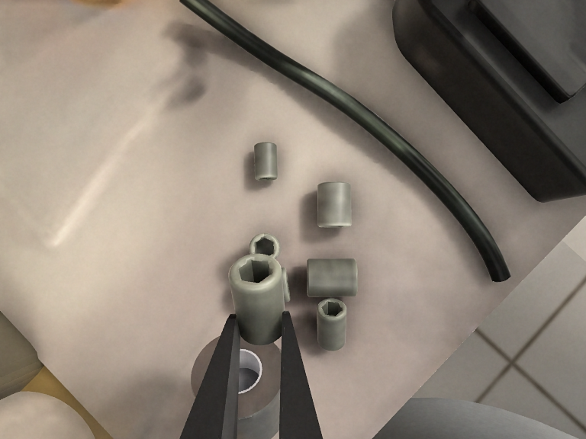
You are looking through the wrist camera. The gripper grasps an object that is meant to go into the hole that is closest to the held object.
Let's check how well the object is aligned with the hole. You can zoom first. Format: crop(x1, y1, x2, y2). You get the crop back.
crop(130, 149, 420, 439)
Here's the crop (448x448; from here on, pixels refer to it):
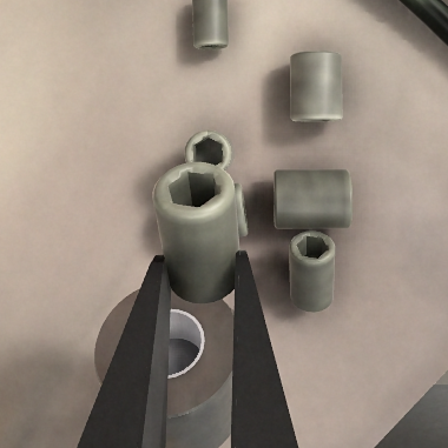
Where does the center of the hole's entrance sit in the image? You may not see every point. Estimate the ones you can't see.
(167, 342)
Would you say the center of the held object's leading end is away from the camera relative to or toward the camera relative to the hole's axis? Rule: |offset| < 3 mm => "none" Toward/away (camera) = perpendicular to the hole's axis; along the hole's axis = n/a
Toward
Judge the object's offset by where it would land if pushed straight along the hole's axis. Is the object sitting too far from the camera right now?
No
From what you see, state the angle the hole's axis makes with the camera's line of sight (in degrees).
29°
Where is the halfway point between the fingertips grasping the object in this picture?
(203, 247)
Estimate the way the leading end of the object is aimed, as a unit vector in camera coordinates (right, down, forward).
[0.04, 0.80, 0.60]
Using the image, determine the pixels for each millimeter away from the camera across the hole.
5.1
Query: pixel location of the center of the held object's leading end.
(205, 276)
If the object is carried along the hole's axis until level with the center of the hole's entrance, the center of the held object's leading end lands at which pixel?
(219, 391)
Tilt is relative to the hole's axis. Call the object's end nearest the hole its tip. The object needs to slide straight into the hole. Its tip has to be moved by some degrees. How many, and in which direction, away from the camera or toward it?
5 degrees, away from the camera.
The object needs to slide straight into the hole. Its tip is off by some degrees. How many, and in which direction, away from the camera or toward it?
5 degrees, toward the camera.
